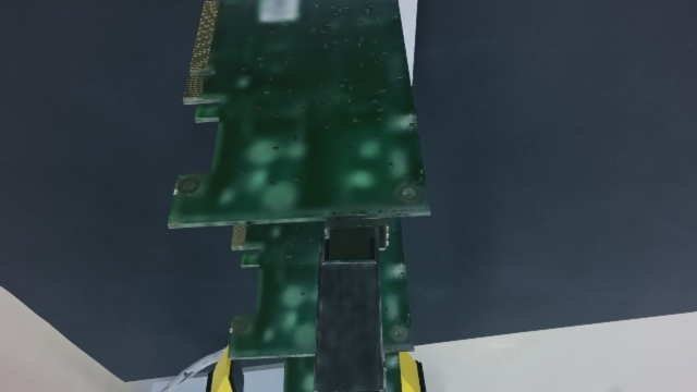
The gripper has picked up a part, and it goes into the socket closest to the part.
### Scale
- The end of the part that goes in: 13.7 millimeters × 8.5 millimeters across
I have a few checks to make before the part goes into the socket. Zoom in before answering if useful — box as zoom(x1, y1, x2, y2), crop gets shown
zoom(190, 122, 460, 392)
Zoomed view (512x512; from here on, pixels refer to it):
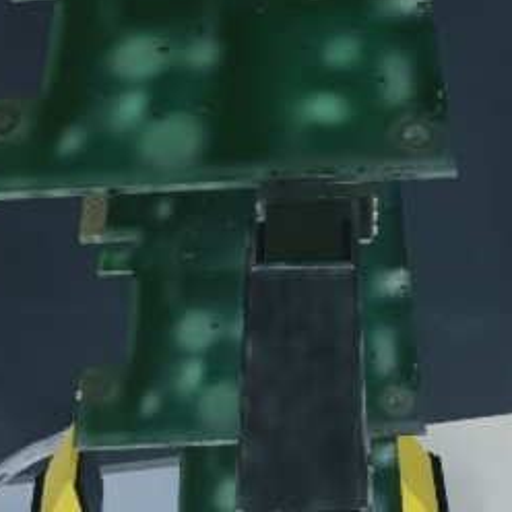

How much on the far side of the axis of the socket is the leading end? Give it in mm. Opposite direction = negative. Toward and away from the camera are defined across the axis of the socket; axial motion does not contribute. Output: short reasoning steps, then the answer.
Leading end at (304, 215), socket at (318, 220)
Gap along the axis ≈ 2.4 mm
Pushed straight in, it lands at (303, 200)
Its miss has a component of 20.9 px closer to the camera
Scale that way ≈ 4.62 px/mm
Offset = 20.9 / 4.62 = 4.5 mm
So: -4.5

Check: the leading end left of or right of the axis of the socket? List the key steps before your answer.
Leading end at (304, 215), socket at (318, 220)
Gap along the axis ≈ 2.4 mm
Pushed straight in, it lands at (303, 200)
Its miss has a component of 13.5 px left
Scale that way ≈ 7.82 px/mm
Offset = 13.5 / 7.82 = 1.7 mm
So: Left

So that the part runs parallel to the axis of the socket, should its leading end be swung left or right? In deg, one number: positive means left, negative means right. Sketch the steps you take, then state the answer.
Leading end at (304, 215)
30 mm back along its center line: (303, 440)
If it were straight, that would be at (313, 441)
The difference has a component of 9.8 px left
At about 9.28 px/mm, that's 9.8 / 9.28 = 1.1 mm
Its rear end leans asin(1.1 / 30) = 2° that way, so its leading end points right
So: 2
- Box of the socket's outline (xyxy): [261, 195, 372, 244]
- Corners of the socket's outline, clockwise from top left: (261, 200), (372, 195), (372, 239), (266, 244)
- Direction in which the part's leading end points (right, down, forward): [0.00, -0.76, 0.65]
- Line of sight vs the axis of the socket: 54°
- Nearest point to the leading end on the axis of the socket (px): (318, 235)
